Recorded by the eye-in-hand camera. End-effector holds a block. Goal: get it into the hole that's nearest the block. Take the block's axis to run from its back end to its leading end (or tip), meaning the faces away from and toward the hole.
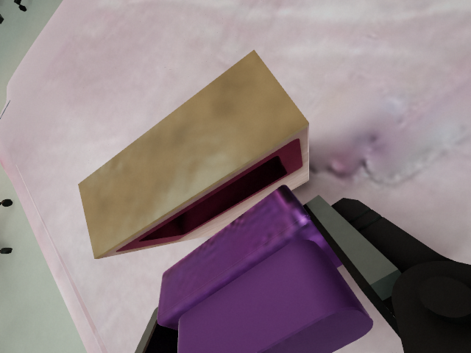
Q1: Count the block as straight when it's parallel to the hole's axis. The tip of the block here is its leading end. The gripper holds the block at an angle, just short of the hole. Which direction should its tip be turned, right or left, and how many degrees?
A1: Left, 9 degrees
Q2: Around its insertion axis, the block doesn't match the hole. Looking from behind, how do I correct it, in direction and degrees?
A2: Clockwise by 3°
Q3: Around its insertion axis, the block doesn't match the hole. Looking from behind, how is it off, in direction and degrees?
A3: Counter-clockwise by 3°
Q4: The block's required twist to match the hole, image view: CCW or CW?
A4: CW
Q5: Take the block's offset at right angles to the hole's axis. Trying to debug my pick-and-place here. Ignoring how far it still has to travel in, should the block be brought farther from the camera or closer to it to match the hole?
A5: Closer
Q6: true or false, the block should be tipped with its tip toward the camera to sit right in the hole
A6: true
